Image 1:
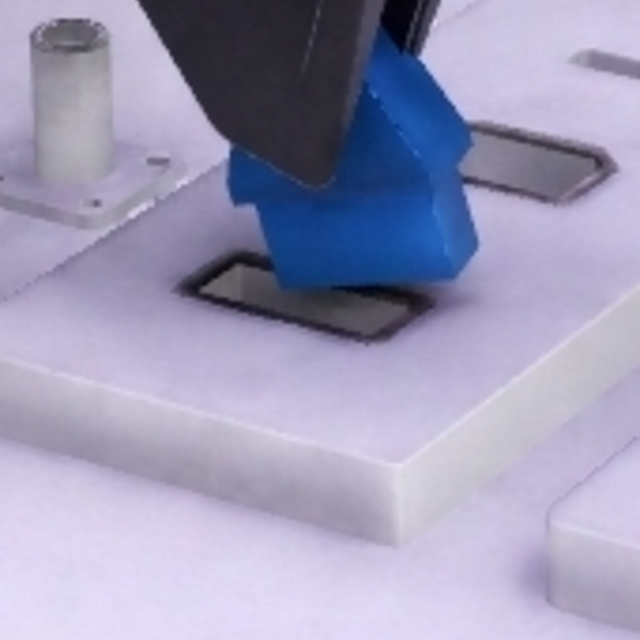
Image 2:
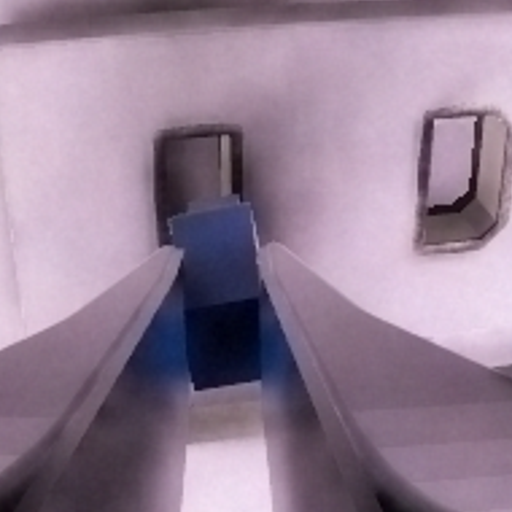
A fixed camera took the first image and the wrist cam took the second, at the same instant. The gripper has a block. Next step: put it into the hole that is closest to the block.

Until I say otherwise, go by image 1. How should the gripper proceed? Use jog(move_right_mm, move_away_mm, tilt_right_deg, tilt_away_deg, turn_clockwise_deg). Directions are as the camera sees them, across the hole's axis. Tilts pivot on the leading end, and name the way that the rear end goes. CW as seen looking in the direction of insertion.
jog(-7.2, 1.3, 14, 1, 9)

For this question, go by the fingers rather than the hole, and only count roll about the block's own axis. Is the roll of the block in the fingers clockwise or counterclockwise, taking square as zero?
Counterclockwise
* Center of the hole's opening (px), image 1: (303, 295)
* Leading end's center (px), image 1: (379, 267)
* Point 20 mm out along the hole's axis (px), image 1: (299, 99)
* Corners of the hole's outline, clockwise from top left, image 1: (188, 289), (237, 256), (419, 302), (371, 336)
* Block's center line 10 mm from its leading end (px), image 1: (352, 173)
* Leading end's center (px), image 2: (225, 263)
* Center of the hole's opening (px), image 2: (200, 207)
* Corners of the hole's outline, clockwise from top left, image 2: (163, 139), (230, 134), (233, 270), (171, 276)
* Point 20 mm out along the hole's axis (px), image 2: (223, 289)
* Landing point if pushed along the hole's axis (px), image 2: (221, 250)
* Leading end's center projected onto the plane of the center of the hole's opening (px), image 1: (380, 300)

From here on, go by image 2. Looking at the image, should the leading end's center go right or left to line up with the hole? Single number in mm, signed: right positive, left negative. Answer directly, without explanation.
-1.1

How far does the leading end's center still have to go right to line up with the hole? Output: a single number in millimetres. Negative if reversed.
-1.1
